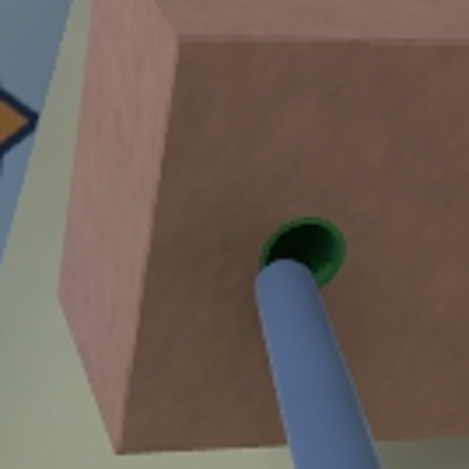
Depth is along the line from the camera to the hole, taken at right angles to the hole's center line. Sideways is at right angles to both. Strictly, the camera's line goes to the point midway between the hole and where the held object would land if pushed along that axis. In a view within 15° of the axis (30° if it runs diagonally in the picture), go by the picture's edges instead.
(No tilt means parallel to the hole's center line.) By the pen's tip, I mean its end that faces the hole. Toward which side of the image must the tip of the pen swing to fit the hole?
Left
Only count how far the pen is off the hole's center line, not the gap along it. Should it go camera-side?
No.
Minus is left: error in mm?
-5 mm
